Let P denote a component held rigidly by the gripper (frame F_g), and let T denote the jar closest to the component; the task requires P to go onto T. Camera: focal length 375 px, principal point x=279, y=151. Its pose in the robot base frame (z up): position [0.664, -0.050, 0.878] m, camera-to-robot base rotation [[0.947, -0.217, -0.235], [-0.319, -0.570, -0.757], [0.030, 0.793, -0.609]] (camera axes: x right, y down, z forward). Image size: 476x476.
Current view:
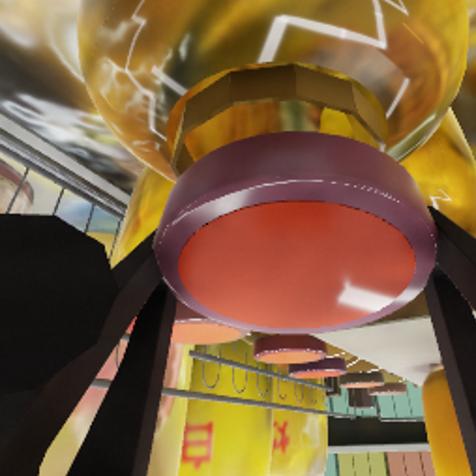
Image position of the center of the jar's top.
x=279, y=171

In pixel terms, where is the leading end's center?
x=294, y=229

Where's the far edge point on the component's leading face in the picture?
x=296, y=293

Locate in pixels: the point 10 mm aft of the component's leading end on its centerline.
x=295, y=260

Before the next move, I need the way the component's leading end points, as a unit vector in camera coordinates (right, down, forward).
[0.00, -0.66, 0.75]

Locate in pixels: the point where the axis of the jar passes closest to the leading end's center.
x=281, y=218

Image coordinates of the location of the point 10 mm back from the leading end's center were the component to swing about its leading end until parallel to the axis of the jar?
x=296, y=263

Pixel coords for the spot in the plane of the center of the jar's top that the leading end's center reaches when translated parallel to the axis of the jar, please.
x=291, y=184

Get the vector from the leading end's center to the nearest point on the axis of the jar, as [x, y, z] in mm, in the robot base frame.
[-1.2, 8.1, 0.0]

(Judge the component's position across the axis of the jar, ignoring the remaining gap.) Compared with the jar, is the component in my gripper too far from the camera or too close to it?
It's too far from the camera.

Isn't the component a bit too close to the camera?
No

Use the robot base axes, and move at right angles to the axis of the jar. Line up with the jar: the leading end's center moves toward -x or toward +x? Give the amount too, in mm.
1.2 mm -x

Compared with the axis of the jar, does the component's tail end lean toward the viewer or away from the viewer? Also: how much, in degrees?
11 degrees toward

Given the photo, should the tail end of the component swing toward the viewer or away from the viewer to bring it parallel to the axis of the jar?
away

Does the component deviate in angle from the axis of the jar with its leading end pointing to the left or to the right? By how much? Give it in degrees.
1 degree right

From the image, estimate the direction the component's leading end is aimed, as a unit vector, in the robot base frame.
[-0.03, -0.19, -0.98]

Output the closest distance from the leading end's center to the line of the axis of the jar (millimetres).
8.2
